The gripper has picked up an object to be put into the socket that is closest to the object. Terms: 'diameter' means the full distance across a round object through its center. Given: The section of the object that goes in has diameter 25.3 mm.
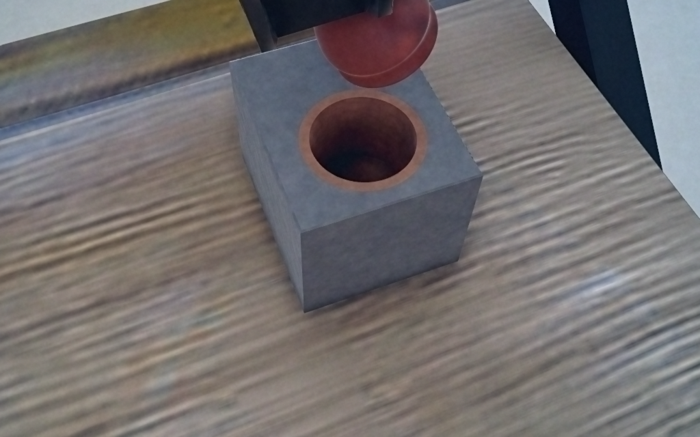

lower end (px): [386, 41]

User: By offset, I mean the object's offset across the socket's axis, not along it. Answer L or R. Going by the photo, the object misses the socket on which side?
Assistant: R
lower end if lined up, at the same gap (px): [369, 38]

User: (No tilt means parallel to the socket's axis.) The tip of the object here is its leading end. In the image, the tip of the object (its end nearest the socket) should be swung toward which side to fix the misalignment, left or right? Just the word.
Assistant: left

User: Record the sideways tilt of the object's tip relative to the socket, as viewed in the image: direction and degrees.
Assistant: Right, 25°
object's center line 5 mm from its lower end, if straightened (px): [387, 24]
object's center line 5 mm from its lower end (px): [377, 28]
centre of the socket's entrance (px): [363, 138]

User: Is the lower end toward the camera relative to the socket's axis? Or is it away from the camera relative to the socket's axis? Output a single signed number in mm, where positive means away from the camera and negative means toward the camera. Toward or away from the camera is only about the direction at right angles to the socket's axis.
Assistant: -0.5

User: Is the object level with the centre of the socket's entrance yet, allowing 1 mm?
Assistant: no

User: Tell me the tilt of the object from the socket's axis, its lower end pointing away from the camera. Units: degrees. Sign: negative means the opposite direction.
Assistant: 11

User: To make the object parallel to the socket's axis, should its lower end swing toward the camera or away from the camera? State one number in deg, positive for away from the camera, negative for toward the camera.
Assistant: -11
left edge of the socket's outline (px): [309, 133]
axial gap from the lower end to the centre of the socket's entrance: 35.8 mm
